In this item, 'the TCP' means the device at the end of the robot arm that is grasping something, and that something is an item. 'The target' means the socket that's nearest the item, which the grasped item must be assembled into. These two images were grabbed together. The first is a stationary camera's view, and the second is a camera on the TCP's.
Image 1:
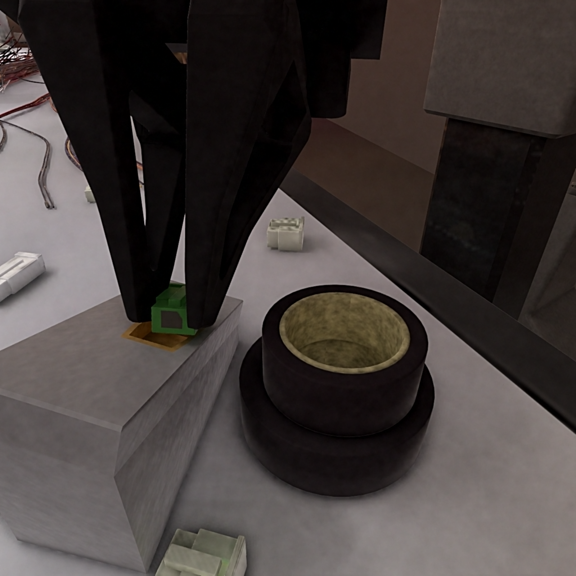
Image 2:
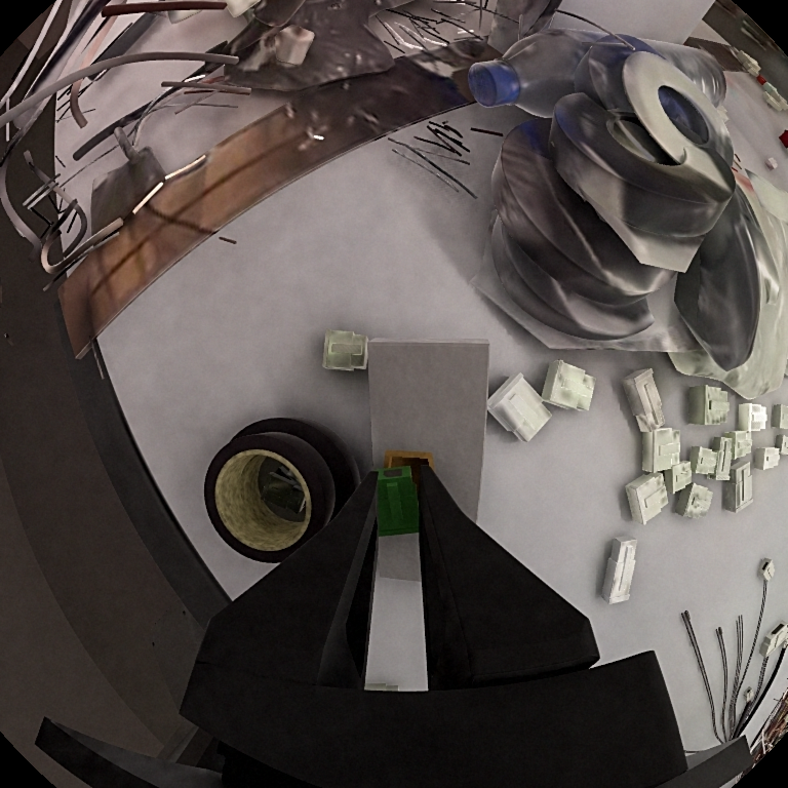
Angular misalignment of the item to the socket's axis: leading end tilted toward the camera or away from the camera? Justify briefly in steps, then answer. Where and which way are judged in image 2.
Leading end at (396, 493)
10 mm back along its center line: (395, 510)
If it were straight, that would be at (390, 510)
The difference has a component of 1.7 px toward the camera
At about 2.52 px/mm, that's 1.7 / 2.52 = 0.7 mm
Its tail end leans asin(0.7 / 10) = 4° that way, so its leading end points away from the camera
So: Away
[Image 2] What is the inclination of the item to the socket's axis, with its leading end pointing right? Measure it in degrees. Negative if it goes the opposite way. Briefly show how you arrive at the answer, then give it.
Leading end at (396, 493)
10 mm back along its center line: (395, 510)
If it were straight, that would be at (390, 510)
The difference has a component of 5.2 px right
At about 3.19 px/mm, that's 5.2 / 3.19 = 1.6 mm
Its tail end leans asin(1.6 / 10) = 9° that way, so its leading end points left
So: -9
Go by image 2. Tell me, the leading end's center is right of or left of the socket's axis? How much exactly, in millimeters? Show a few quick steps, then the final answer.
Leading end at (396, 493), socket at (408, 486)
Gap along the axis ≈ 2.3 mm
Pushed straight in, it lands at (397, 490)
Its miss has a component of 9.4 px left
Scale that way ≈ 2.93 px/mm
Offset = 9.4 / 2.93 = 3.2 mm
So: Left, 3.2 mm
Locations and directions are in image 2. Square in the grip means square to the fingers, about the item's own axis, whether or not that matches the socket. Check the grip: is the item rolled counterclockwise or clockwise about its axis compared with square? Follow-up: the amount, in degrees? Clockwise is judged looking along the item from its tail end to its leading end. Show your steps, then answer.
Across its leading end, its midline runs from (375, 496) to (416, 491)
Square in the fingers, that would run from (375, 493) to (416, 493)
So it's rolled about 8° counterclockwise
So: Counterclockwise, 8 degrees
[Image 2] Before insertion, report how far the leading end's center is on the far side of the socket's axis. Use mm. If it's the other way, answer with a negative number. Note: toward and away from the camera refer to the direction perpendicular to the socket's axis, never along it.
3.1
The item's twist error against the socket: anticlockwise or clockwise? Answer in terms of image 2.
The twist error is anticlockwise.
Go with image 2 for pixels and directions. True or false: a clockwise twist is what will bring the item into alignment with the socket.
True
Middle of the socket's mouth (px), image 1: (166, 328)
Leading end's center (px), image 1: (183, 323)
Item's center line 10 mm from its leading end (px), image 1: (183, 291)
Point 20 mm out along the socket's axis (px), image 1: (178, 265)
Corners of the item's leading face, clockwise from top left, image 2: (370, 469), (413, 464), (420, 516), (380, 520)
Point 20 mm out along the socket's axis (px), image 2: (397, 520)
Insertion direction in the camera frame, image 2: [0.19, -0.28, 0.94]
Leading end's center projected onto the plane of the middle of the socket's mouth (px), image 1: (181, 330)
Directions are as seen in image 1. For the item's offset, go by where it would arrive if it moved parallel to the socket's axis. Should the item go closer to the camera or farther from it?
Closer
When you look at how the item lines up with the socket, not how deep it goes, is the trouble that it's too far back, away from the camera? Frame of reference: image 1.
Yes
